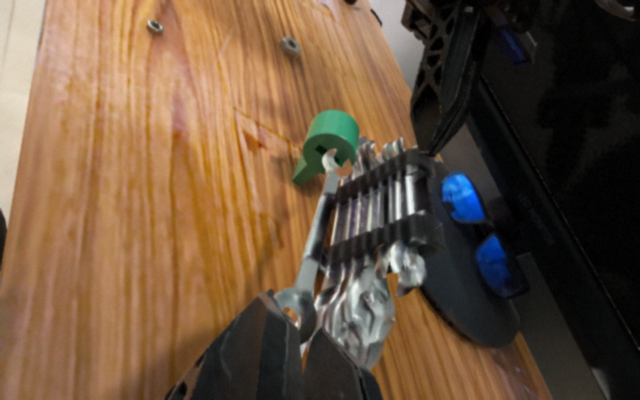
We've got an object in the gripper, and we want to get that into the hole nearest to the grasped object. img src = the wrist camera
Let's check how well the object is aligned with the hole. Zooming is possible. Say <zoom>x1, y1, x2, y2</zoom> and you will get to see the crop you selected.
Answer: <zoom>250, 100, 430, 280</zoom>
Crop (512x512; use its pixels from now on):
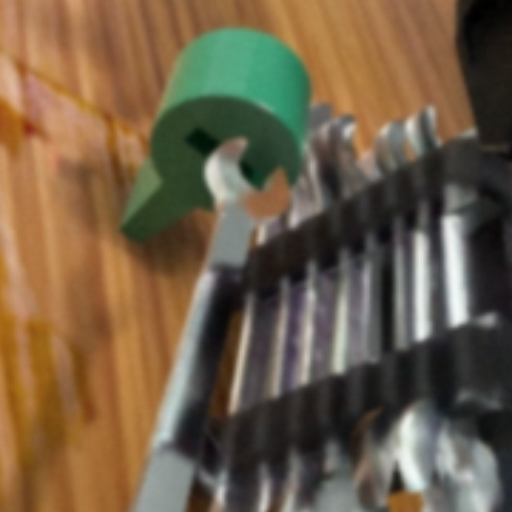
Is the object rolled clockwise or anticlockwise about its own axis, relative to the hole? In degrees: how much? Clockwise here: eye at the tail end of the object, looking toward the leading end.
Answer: 4 degrees anticlockwise
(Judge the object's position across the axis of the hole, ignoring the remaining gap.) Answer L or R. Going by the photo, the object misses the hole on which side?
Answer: R
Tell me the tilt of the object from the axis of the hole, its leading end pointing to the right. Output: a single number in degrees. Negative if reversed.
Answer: 3
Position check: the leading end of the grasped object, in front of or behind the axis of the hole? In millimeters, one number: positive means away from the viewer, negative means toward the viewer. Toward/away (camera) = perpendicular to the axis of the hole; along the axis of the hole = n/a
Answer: -9.2
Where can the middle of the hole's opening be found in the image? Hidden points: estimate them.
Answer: (224, 159)
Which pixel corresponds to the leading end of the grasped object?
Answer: (256, 156)
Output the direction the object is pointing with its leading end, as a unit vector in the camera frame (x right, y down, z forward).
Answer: [0.23, -0.72, 0.65]
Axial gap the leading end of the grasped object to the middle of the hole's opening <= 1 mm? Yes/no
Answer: no
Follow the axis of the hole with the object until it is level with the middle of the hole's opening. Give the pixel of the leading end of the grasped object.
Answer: (262, 130)
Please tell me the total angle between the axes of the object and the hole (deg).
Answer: 3
